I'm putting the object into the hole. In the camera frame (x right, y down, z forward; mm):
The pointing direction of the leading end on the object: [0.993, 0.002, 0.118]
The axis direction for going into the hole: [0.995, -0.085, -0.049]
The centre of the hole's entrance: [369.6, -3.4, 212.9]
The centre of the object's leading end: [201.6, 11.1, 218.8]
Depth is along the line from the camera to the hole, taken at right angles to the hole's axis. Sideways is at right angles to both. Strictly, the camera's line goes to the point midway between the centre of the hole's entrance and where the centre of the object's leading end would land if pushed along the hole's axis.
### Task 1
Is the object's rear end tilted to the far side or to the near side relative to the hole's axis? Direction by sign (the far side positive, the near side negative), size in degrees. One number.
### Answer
-10

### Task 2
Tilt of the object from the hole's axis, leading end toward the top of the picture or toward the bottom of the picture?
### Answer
Down

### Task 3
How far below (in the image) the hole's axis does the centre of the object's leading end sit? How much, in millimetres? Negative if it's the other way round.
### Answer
0.3
